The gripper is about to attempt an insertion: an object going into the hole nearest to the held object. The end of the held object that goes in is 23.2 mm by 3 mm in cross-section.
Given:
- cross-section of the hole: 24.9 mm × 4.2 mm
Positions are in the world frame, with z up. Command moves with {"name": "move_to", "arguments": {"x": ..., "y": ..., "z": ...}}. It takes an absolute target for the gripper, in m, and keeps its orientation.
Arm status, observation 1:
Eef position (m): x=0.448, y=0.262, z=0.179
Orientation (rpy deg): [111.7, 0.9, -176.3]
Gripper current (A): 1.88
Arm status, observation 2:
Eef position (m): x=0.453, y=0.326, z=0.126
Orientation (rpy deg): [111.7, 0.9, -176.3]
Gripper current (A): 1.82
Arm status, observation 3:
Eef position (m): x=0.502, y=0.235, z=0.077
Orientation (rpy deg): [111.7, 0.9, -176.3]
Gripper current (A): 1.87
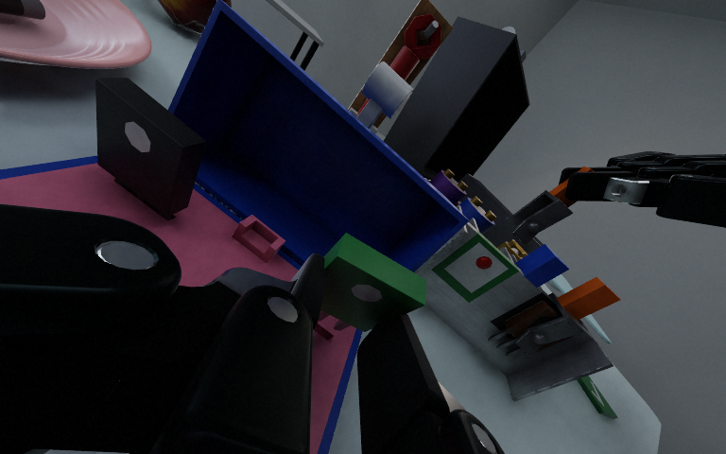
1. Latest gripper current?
1.87 A

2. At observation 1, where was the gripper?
x=0.448, y=0.262, z=0.179

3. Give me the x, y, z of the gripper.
x=0.502, y=0.235, z=0.077

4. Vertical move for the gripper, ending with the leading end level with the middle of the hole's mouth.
{"name": "move_to", "arguments": {"x": 0.502, "y": 0.235, "z": 0.074}}
